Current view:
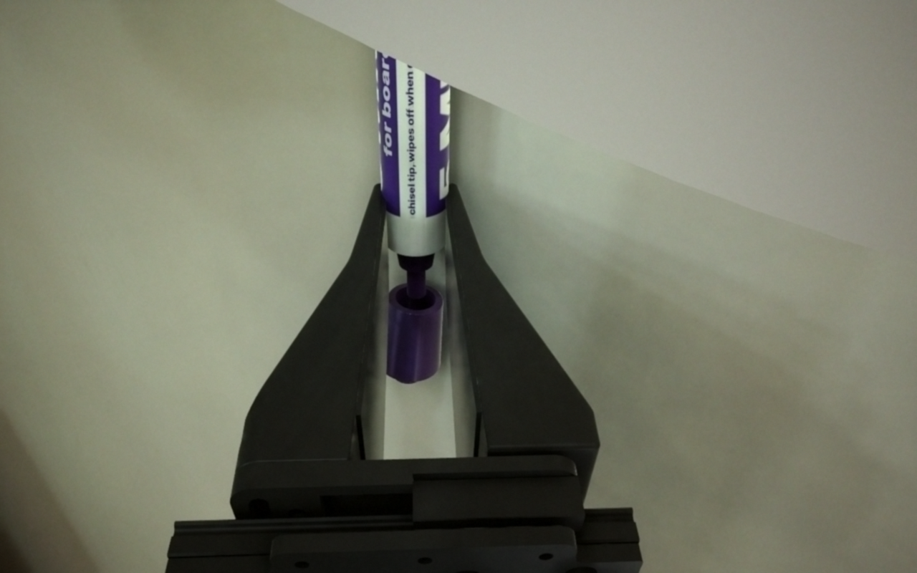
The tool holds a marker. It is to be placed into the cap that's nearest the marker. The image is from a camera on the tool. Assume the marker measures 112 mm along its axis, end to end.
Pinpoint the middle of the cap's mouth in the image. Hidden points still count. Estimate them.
(415, 297)
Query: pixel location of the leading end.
(416, 299)
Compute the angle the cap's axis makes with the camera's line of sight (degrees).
54 degrees
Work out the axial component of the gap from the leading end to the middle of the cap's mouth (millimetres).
1.2 mm
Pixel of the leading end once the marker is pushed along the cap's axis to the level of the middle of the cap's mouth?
(416, 302)
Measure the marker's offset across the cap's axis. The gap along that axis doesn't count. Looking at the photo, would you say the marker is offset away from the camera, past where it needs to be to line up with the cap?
No
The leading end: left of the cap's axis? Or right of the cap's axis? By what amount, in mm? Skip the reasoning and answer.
right, 0.3 mm
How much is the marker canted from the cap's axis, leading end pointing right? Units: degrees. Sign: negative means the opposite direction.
6
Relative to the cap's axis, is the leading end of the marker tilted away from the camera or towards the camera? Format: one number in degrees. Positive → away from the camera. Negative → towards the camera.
1
